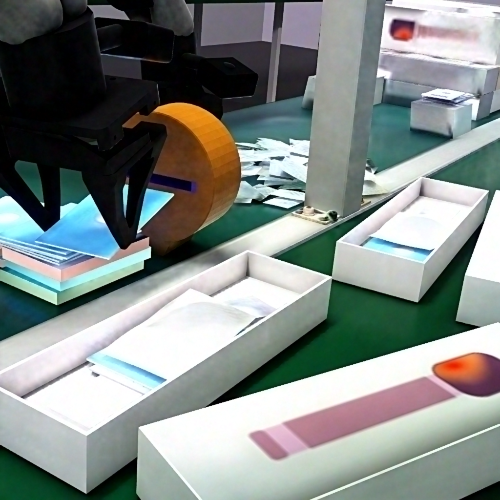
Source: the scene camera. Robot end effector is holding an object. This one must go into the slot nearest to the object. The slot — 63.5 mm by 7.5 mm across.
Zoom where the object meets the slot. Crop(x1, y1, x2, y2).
crop(10, 90, 240, 320)
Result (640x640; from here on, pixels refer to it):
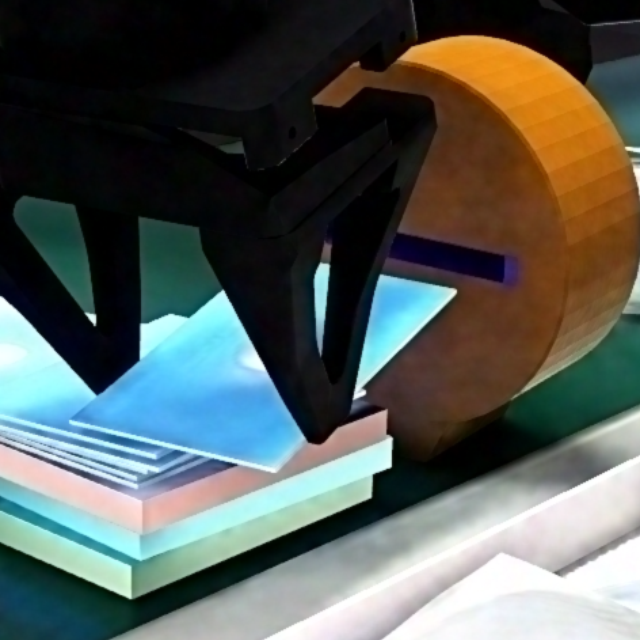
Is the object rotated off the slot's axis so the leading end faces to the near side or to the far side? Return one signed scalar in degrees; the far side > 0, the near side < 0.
-6
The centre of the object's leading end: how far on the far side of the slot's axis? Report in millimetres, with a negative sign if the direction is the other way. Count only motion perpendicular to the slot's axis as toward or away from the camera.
-3.3
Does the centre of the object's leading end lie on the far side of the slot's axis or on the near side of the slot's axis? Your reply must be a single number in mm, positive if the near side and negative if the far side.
3.3
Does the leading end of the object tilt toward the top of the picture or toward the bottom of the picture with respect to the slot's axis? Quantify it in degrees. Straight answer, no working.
Up, 13°
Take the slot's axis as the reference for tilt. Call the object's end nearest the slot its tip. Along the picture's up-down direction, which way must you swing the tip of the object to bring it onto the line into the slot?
Downward
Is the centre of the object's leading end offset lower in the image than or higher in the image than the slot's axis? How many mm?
Lower, 1.8 mm
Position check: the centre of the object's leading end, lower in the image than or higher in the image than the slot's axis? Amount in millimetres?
Lower, 1.8 mm
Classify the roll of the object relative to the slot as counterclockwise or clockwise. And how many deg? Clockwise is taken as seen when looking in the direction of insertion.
Counterclockwise, 1°
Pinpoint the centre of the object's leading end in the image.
(360, 272)
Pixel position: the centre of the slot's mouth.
(402, 247)
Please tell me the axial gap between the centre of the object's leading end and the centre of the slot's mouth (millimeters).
27.2 mm
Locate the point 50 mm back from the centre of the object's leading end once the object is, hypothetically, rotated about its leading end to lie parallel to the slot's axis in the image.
(248, 320)
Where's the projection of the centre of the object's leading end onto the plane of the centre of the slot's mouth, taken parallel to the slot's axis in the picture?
(414, 249)
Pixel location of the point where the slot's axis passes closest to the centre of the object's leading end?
(348, 270)
